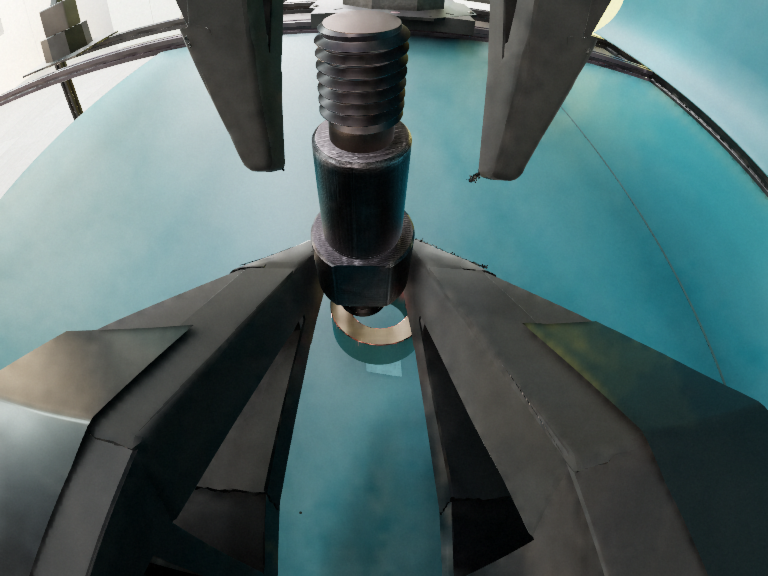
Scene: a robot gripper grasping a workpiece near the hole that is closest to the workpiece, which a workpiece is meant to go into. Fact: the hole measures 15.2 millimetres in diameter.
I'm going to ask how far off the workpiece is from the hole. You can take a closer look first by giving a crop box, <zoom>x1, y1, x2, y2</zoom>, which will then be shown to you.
<zoom>260, 180, 480, 400</zoom>
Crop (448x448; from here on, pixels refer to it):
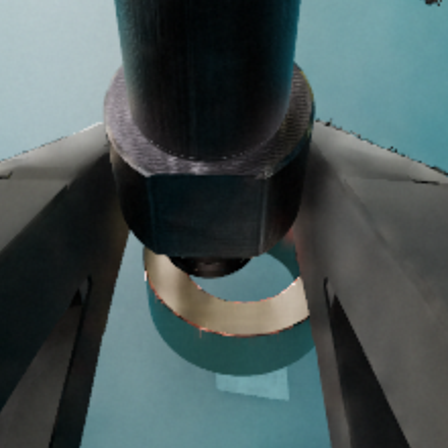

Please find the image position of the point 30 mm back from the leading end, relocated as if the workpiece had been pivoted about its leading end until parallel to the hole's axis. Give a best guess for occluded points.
(208, 46)

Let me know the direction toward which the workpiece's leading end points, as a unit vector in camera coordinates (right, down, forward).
[-0.04, 0.52, 0.85]

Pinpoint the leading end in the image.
(209, 240)

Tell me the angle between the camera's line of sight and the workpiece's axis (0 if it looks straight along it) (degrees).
29.9°

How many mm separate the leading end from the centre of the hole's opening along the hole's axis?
2.0 mm

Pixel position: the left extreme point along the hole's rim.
(181, 248)

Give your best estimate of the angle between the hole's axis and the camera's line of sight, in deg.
36.4°

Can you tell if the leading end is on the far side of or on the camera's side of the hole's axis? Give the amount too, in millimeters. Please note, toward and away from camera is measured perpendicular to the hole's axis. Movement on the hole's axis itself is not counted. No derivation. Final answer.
camera's side, 0.1 mm

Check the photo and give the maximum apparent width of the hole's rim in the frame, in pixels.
122 px

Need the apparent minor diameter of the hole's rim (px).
99 px

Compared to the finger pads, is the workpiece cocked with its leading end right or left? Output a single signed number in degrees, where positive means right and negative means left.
+0.5

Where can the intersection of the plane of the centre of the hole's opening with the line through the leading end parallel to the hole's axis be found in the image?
(209, 250)

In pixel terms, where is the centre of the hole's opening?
(243, 249)

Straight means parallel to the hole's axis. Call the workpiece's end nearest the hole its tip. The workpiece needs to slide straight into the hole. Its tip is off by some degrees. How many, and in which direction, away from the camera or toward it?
7.1 degrees, away from the camera.

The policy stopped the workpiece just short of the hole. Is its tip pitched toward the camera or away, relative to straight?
Its tip is pitched away from the camera.

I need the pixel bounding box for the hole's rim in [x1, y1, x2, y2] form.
[181, 202, 303, 302]
